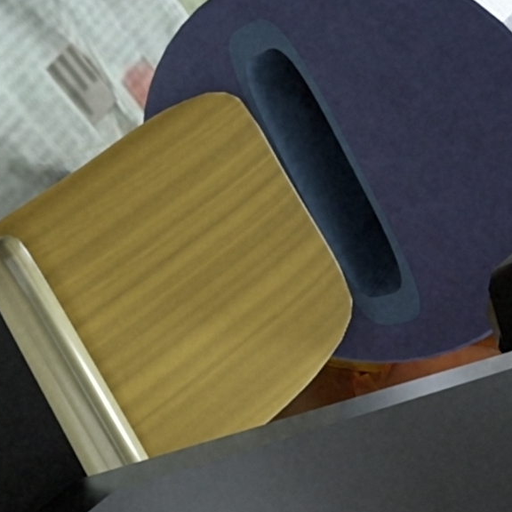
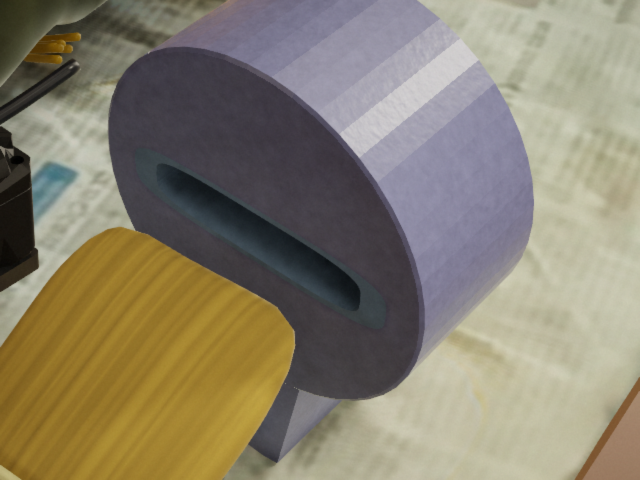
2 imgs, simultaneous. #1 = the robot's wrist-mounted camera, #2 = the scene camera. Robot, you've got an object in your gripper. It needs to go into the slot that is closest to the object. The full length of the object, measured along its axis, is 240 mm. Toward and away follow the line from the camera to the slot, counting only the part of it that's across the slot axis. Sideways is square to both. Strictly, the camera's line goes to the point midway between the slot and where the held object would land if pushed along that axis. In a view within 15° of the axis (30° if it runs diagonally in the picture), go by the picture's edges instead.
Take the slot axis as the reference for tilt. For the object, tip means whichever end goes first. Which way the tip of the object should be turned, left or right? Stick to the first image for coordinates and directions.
It should be turned to the left.

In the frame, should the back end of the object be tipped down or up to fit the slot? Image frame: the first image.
up
